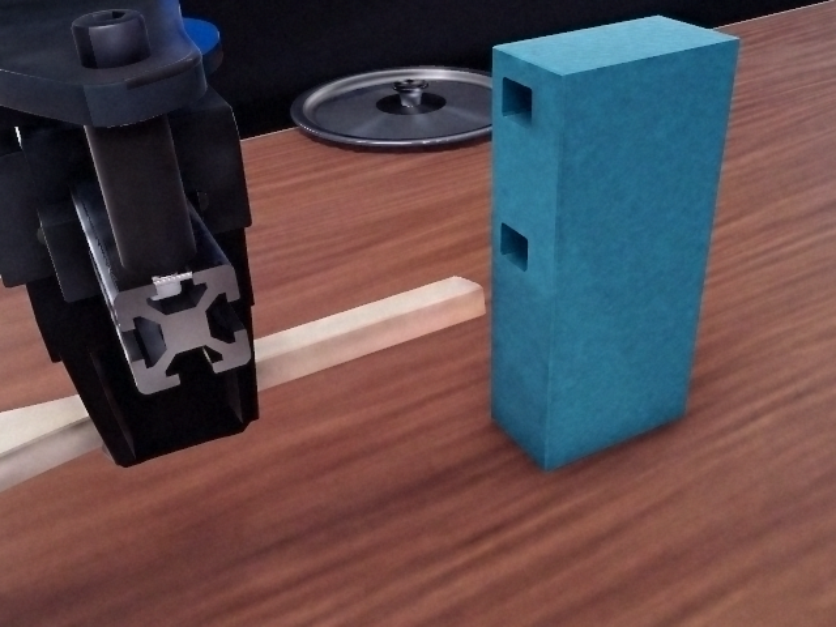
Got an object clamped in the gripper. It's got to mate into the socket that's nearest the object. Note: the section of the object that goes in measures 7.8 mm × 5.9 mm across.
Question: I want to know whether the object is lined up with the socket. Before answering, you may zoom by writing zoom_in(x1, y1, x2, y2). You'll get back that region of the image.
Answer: zoom_in(300, 170, 580, 450)
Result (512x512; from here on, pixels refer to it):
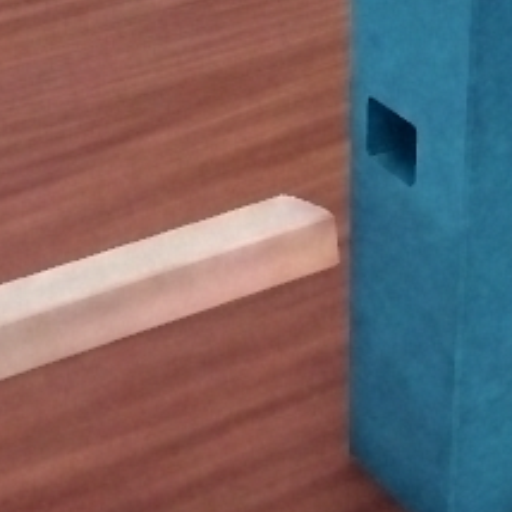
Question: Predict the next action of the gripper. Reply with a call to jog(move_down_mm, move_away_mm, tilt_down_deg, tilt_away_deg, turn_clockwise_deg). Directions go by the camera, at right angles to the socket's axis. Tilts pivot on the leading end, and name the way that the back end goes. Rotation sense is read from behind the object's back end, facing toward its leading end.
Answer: jog(-6.0, -0.7, -1, 0, 7)
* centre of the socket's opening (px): [391, 141]
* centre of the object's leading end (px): [318, 227]
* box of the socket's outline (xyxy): [366, 96, 416, 185]
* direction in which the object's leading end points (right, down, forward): [0.88, -0.28, 0.37]
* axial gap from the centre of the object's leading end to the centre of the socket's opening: 9.9 mm
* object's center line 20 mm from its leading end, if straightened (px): [132, 284]
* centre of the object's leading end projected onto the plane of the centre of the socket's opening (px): [404, 200]
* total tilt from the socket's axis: 1°
